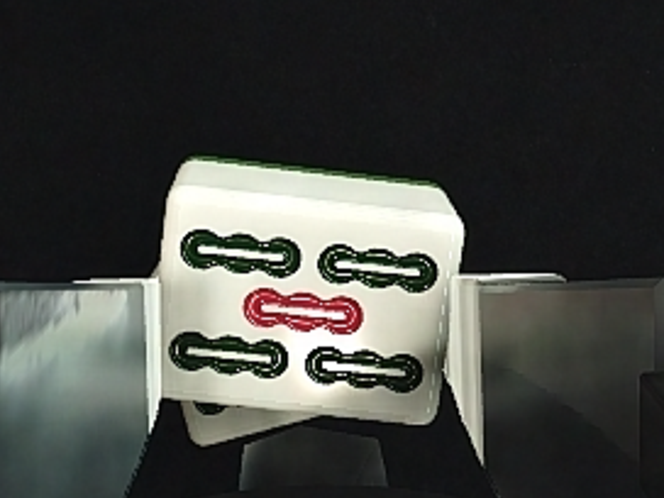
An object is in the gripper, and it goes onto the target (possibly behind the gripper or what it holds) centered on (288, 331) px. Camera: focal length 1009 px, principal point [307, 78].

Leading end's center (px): [302, 262]
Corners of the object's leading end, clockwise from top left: [182, 151], [446, 181], [418, 368], [161, 341]
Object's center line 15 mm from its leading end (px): [304, 295]
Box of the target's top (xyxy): [147, 213, 428, 448]
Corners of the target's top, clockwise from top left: [147, 271], [385, 213], [428, 391], [191, 448]
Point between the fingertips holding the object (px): [299, 308]
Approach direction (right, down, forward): [-0.01, -0.03, 1.00]
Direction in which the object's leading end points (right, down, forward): [-0.02, -0.15, 0.99]
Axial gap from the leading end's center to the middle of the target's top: 9 mm
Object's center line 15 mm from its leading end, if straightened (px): [303, 283]
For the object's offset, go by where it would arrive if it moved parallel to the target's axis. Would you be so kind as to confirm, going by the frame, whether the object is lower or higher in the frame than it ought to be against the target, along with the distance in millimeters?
Higher, 14 mm
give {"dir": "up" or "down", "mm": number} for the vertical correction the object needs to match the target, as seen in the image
{"dir": "down", "mm": 14}
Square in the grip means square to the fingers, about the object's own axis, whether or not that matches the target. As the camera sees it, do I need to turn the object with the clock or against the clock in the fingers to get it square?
against
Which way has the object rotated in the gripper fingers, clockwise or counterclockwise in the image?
Clockwise
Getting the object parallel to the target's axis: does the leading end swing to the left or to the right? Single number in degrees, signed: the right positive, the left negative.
1
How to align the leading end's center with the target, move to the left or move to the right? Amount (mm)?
Left, 3 mm
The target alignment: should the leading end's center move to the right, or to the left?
Left
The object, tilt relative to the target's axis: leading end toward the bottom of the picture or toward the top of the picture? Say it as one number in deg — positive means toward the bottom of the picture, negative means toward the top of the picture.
-7
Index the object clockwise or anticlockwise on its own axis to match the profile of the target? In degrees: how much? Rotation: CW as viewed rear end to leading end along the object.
Anticlockwise, 20°
